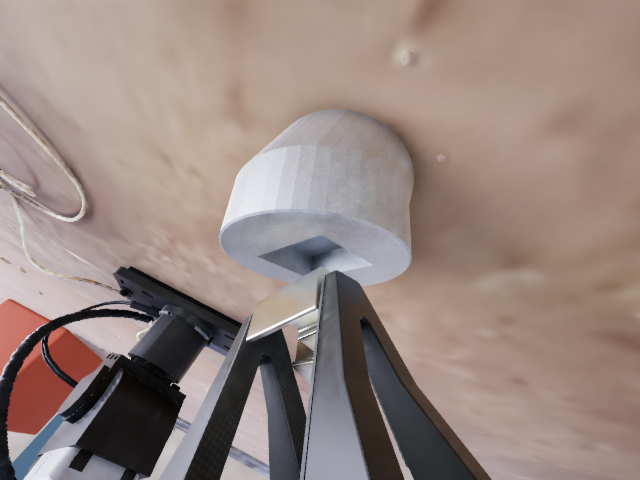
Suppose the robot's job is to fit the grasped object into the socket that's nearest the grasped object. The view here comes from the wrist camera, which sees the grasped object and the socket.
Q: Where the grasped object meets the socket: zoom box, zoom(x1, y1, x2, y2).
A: zoom(220, 200, 430, 410)
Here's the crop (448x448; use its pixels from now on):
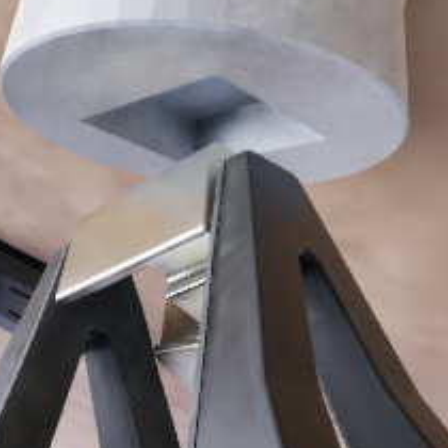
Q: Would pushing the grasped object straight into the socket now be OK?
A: Not yet. Tilt the grasped object's back end 23° further from the camera, pivoting on its leading end. Move the grasped object 2.6 mm further from the camera. Then guide it straight in.
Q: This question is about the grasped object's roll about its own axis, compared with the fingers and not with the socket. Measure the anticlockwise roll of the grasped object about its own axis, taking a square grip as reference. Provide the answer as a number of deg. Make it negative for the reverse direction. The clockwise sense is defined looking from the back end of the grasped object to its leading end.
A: 2
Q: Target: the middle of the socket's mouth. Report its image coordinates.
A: (200, 129)
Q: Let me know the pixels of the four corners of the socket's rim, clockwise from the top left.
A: (78, 120), (216, 74), (328, 139), (190, 167)
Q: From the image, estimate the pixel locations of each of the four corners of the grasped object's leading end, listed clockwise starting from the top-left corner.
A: (82, 211), (215, 135), (305, 210), (174, 270)
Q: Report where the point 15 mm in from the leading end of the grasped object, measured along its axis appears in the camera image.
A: (184, 288)
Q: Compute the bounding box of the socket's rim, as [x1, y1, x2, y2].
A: [78, 74, 328, 167]
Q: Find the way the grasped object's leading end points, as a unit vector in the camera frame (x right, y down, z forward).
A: [0.05, -0.65, 0.76]
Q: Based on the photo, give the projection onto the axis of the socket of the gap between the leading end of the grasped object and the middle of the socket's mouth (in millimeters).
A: 16.7
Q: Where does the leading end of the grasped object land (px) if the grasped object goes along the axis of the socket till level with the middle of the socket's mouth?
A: (202, 125)
